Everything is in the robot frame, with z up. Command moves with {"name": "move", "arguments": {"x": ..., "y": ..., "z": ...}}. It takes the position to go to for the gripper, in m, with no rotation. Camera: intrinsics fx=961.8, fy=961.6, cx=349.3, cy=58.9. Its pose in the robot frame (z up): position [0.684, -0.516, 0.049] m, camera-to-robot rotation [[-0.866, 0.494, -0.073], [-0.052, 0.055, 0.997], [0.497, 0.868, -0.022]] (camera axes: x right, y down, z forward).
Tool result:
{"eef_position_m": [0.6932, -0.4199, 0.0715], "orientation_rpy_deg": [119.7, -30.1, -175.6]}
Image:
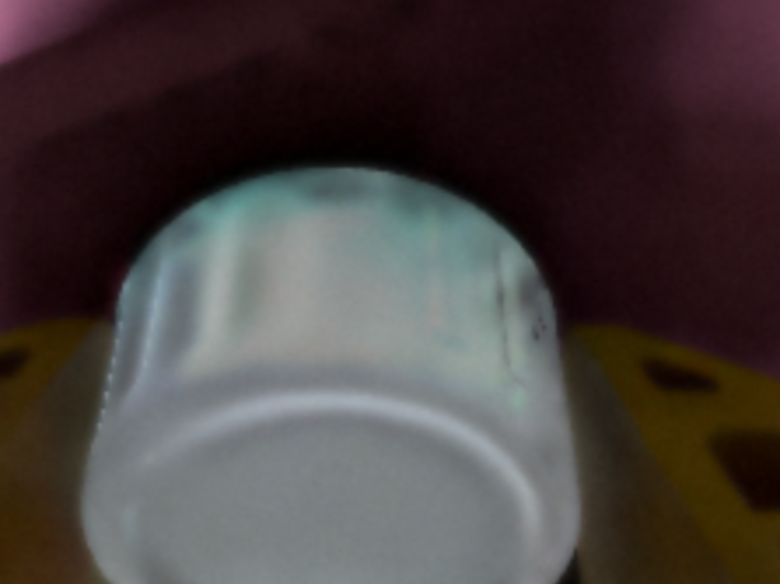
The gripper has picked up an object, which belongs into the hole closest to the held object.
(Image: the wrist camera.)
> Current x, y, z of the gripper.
[0.6932, -0.4199, 0.0715]
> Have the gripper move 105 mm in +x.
{"name": "move", "arguments": {"x": 0.7982, "y": -0.4199, "z": 0.0715}}
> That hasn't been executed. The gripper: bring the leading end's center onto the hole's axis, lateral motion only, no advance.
{"name": "move", "arguments": {"x": 0.6952, "y": -0.4183, "z": 0.0737}}
